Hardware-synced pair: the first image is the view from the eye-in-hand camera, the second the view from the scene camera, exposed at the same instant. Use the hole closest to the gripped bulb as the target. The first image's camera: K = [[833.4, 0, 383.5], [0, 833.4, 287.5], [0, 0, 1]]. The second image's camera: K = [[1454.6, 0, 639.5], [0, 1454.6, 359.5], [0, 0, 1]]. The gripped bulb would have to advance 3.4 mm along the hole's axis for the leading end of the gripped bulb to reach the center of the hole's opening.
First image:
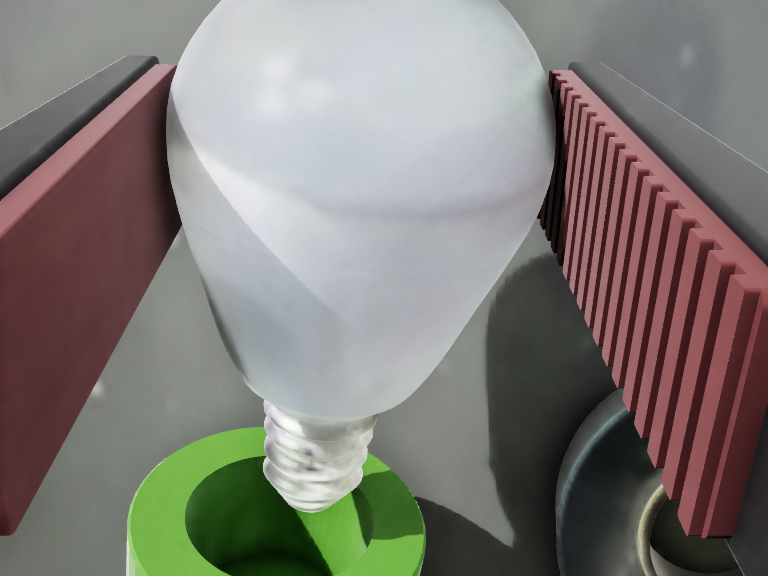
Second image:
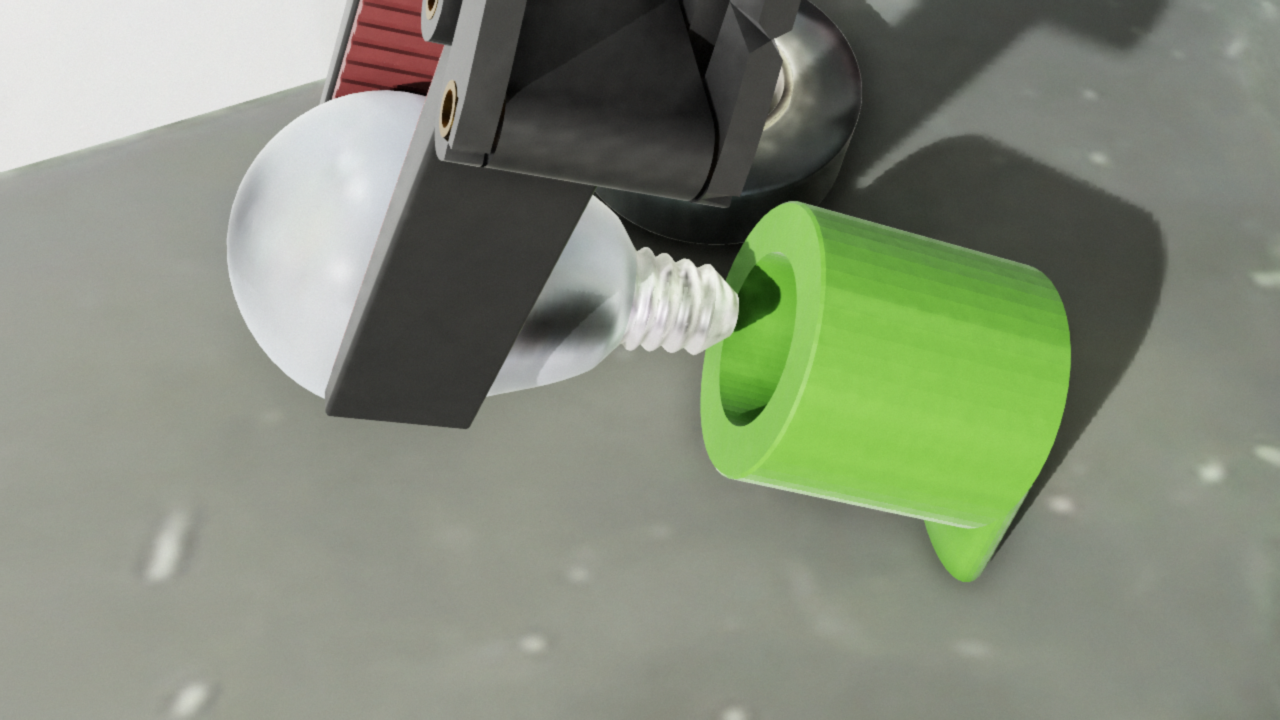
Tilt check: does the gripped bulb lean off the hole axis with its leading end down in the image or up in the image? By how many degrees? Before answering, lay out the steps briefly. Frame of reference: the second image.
Leading end at (737, 315)
50 mm back along its center line: (458, 265)
If it were straight, that would be at (464, 248)
The difference has a component of 18.3 px down in the image
At about 5.97 px/mm, that's 18.3 / 5.97 = 3.1 mm
Its tail end leans asin(3.1 / 50) = 4° that way, so its leading end points up in the image
Final answer: up, 4°
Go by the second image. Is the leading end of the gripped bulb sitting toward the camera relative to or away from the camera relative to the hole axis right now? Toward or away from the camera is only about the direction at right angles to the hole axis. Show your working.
The second image: leading end at (737, 315), hole at (756, 338)
The first image: leading end at (308, 502), hole at (281, 514)
Let g be the gap along the axis, d the offset away from the second image's camera, and s the offset downward in the second image
s ≈ -3.1 mm
In the second image it looks 4.2 mm out along the axis: 0.93 g + 0.37 d = 4.2
In the first image it looks 4.3 mm across the axis (right is positive): 0.73 d - 0.68 s = 4.3
Solving: g = 3.3 mm, d = 3.0 mm
Final answer: away
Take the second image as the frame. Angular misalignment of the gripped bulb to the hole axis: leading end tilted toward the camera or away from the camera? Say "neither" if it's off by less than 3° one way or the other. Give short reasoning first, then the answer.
If it were straight, the gripped bulb would be seen about 69° from end-on
It's seen about 73° from end-on
Its tail end leans 73 - 69 = 4° away from the camera, so its leading end points toward the camera
Final answer: toward
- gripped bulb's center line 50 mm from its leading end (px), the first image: (347, 220)
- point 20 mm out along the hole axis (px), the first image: (293, 418)
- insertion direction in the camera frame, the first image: [-0.15, 0.88, 0.44]
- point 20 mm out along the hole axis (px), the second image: (650, 312)
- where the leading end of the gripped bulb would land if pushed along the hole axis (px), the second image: (754, 320)
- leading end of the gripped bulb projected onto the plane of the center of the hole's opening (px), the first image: (306, 518)
